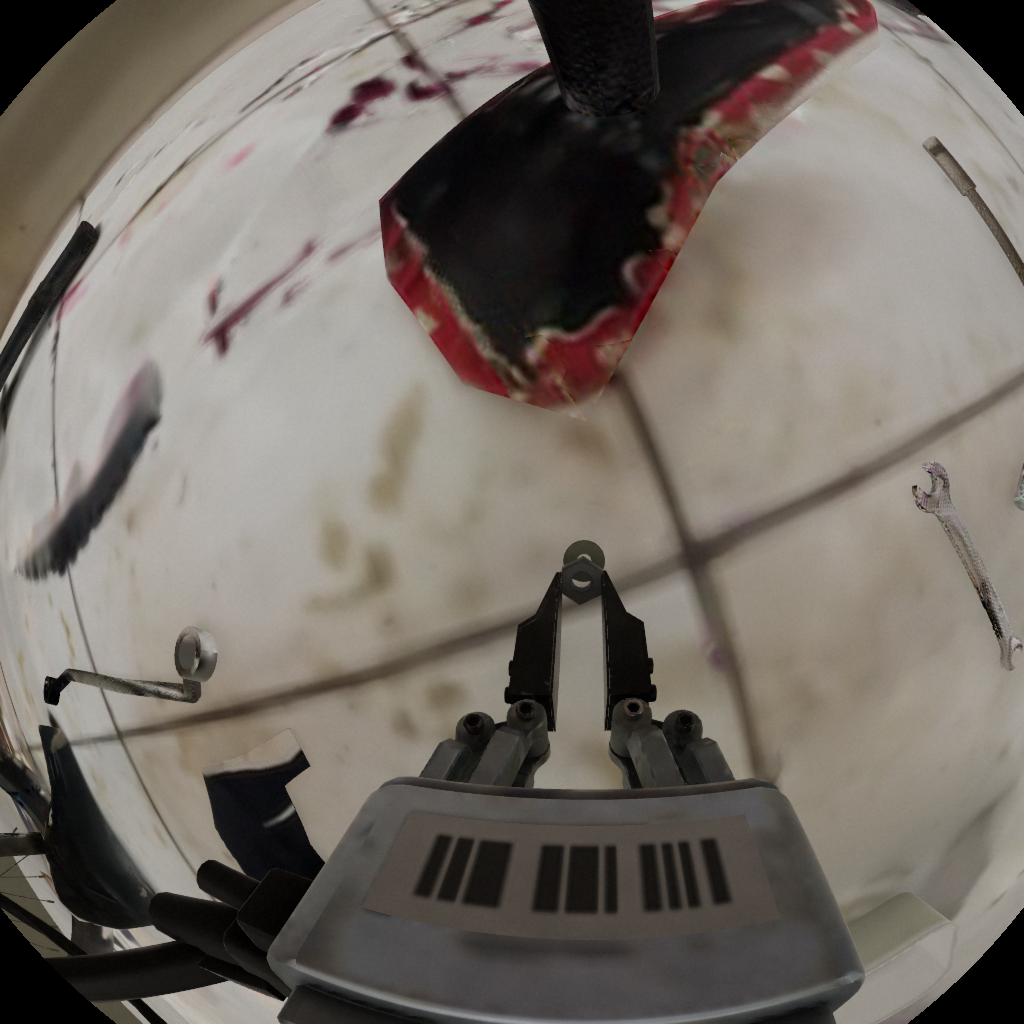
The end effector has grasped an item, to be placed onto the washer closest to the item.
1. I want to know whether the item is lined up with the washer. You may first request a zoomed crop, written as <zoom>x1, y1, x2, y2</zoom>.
<zoom>530, 520, 650, 640</zoom>
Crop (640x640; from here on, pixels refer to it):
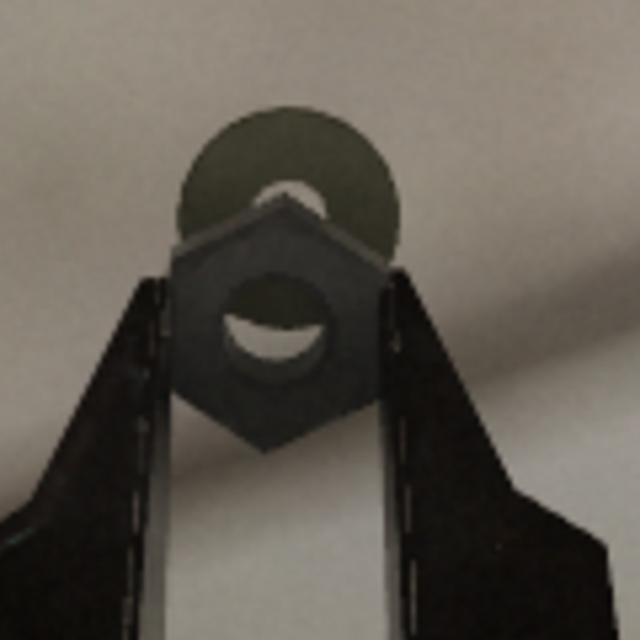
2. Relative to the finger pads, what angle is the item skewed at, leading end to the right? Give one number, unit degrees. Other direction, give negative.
0
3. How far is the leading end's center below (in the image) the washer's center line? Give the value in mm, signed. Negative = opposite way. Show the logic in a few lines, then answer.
Leading end at [275, 310], washer at [288, 219]
Gap along the axis ≈ 1.3 mm
Pushed straight on, it lands at [275, 307]
Its miss has a component of 87.8 px toward the bottom of the picture
Scale that way ≈ 13.97 px/mm
Offset = 87.8 / 13.97 = 6.3 mm
So: 6.3
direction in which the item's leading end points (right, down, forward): [0.16, -0.06, 0.99]
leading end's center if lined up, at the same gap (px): [287, 221]
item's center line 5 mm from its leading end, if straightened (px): [273, 320]
